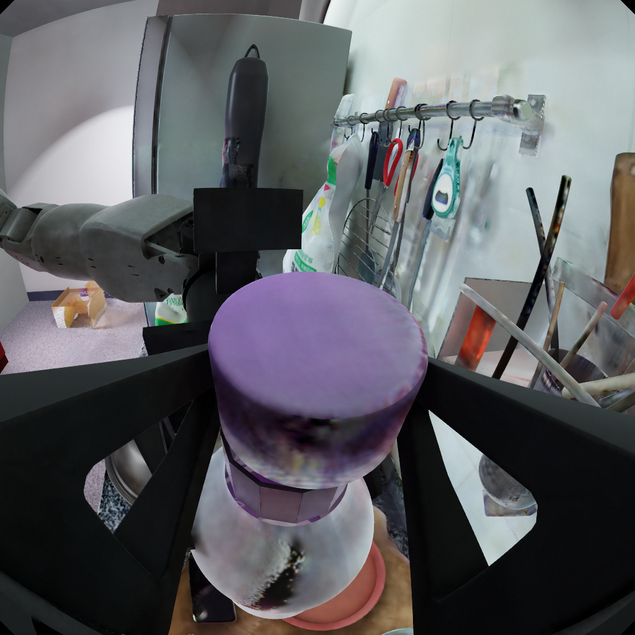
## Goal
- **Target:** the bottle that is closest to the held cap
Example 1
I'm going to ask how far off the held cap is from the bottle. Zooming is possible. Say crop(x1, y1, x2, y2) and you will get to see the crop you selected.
crop(160, 200, 510, 550)
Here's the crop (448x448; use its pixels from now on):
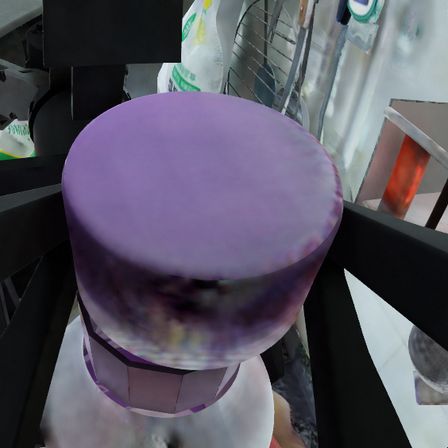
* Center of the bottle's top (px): (169, 293)
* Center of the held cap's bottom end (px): (193, 260)
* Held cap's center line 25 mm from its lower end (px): (205, 171)
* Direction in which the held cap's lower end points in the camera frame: [-0.09, 0.79, 0.61]
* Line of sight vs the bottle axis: 37.4°
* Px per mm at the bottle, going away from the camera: 3.4
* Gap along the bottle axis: 12.3 mm
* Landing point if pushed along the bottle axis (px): (187, 295)
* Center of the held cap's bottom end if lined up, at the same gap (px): (173, 257)

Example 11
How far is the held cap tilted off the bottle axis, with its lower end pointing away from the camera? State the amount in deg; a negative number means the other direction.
6.6

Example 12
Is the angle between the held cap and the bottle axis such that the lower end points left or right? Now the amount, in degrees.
Right, 1.3°

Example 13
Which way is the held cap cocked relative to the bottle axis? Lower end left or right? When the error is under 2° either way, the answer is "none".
none

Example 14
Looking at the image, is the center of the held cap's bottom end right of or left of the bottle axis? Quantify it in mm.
Right, 4.2 mm

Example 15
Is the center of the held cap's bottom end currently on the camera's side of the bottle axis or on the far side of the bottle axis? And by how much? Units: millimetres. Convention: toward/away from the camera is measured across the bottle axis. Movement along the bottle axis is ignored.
0.0 mm
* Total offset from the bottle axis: 4.2 mm
